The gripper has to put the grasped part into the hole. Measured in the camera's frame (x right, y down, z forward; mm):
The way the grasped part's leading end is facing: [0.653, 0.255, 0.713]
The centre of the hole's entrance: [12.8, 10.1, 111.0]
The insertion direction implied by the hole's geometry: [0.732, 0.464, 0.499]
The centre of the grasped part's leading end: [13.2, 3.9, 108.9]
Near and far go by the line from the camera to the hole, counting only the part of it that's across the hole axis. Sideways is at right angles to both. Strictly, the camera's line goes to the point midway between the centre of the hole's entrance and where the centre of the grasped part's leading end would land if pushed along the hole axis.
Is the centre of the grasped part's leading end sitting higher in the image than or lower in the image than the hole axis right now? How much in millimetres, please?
5 mm higher
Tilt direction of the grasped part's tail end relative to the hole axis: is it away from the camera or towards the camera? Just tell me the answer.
Towards
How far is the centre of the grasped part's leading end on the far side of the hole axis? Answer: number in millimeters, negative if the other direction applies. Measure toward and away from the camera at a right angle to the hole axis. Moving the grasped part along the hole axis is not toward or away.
0
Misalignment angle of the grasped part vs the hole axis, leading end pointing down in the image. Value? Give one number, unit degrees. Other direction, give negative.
-8
